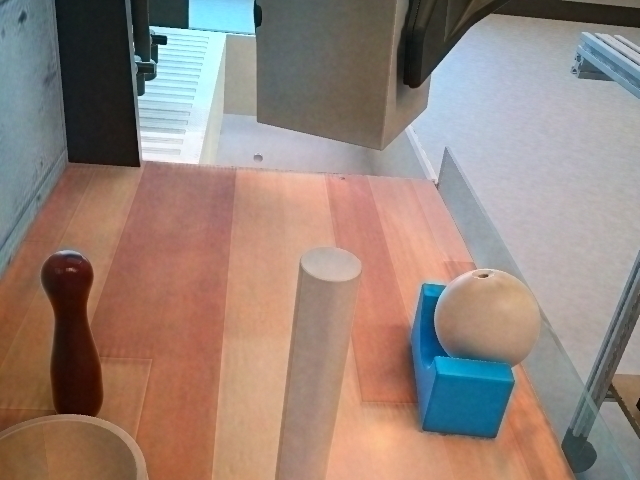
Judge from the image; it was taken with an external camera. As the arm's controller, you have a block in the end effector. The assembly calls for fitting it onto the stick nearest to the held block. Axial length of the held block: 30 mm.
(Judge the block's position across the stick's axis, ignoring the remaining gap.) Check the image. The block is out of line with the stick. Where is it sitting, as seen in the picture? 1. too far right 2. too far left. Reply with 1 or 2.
2
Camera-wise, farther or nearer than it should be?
Farther
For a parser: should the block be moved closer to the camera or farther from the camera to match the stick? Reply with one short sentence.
It should be moved closer to the camera.
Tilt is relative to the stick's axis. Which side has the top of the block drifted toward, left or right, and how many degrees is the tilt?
Left, 4°
